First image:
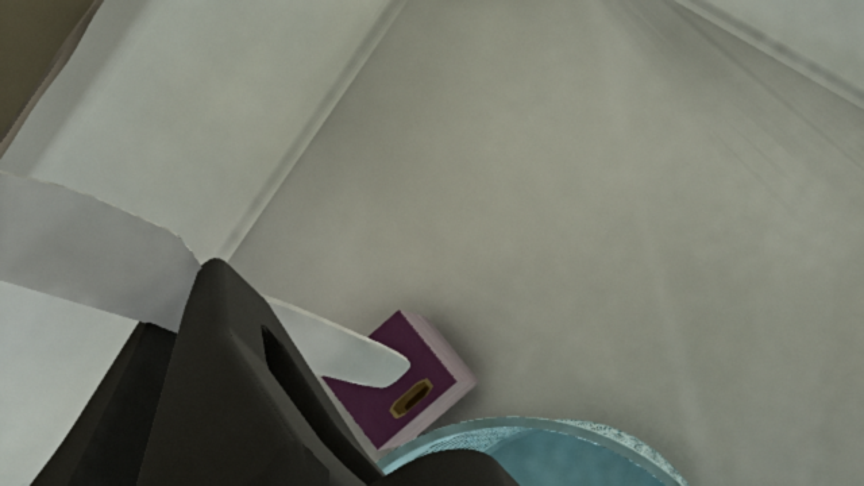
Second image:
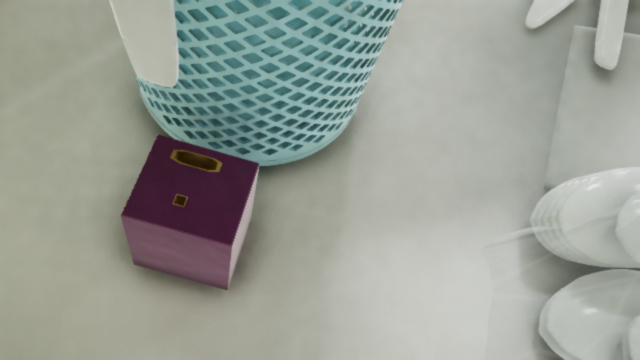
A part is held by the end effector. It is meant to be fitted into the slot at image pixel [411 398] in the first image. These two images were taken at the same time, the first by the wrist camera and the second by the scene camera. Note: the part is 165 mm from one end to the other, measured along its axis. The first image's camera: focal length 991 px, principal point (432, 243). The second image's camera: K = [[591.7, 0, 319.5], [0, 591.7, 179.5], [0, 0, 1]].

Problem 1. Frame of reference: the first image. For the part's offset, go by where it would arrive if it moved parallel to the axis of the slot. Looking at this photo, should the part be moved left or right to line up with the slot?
It should be moved left.
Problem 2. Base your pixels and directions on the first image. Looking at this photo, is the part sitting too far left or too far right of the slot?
It's sitting too far right.
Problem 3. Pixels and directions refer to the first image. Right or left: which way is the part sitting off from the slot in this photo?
right
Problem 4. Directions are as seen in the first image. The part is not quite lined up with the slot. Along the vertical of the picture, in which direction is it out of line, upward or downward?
Upward
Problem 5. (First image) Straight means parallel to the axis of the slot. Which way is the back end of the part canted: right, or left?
It's canted left.
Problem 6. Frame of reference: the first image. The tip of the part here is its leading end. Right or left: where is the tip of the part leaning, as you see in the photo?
right
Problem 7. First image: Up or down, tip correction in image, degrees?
Up 7.5°
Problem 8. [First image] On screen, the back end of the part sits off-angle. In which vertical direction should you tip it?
Down
